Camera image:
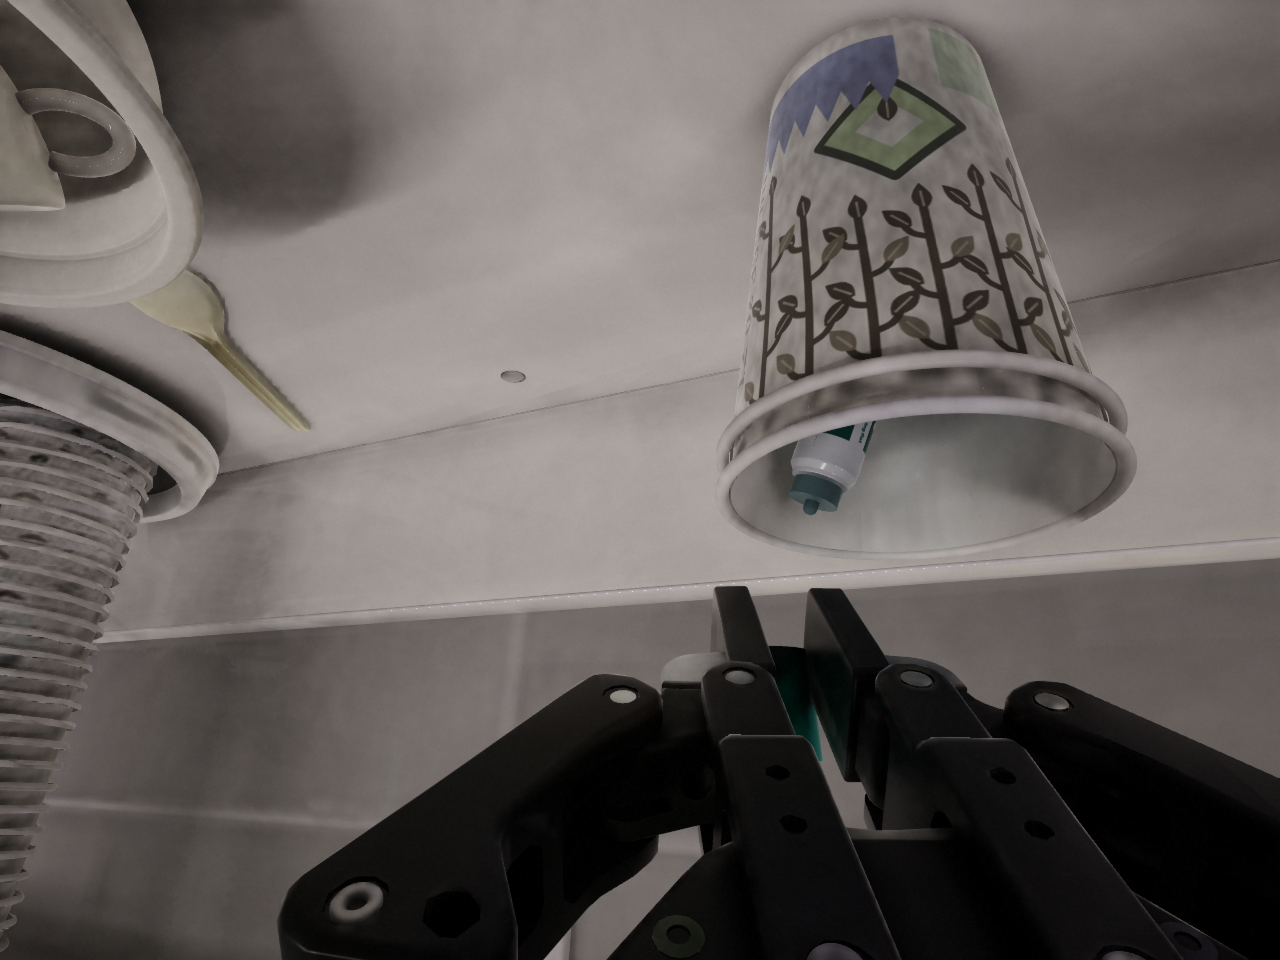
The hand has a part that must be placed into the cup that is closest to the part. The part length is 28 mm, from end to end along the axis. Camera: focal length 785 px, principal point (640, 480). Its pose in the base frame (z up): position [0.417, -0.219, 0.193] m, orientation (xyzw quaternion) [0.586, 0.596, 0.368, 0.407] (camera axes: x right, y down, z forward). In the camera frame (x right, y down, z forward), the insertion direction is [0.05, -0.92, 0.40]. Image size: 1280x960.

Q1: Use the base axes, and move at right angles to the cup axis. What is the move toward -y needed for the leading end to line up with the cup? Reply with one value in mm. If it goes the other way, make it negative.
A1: -31.2

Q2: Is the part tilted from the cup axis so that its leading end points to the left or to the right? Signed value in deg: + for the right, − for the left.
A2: -0.3

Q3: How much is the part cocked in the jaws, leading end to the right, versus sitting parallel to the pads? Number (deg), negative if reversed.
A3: 0.9

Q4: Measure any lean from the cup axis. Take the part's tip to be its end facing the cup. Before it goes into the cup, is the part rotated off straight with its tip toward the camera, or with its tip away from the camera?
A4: It's rotated with its tip toward the camera.

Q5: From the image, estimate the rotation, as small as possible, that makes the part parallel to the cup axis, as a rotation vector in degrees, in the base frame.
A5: [1, -4, 0]

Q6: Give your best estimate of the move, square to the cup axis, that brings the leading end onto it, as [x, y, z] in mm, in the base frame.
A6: [-3.7, 31.2, 0.0]

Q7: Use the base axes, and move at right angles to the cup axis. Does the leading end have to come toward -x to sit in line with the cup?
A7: yes

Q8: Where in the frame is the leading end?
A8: (773, 650)

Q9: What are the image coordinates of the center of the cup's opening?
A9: (909, 501)

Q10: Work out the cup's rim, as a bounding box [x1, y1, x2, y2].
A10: [729, 414, 1120, 557]

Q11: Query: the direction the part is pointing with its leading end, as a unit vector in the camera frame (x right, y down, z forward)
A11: [0.03, -0.94, 0.33]

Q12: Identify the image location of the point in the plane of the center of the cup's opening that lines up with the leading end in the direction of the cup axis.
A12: (771, 501)
